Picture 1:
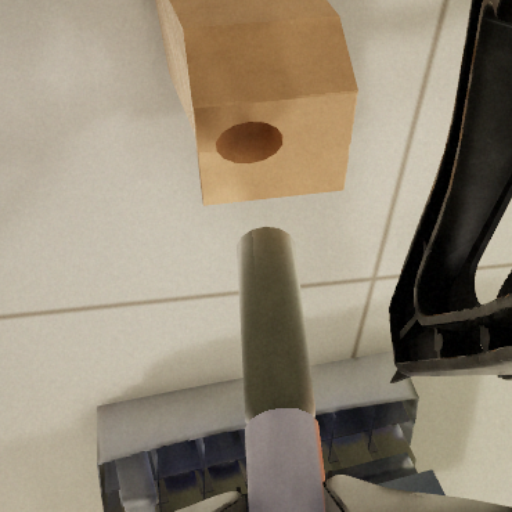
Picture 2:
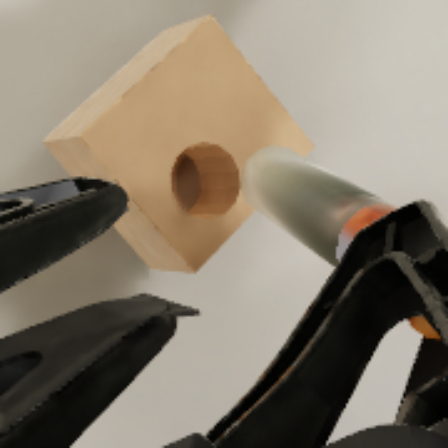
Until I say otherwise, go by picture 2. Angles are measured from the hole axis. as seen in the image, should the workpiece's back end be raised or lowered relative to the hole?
it should be raised.
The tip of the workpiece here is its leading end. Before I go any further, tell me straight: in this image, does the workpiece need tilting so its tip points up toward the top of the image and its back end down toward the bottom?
No
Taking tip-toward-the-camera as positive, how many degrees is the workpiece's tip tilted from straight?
-10.1 degrees
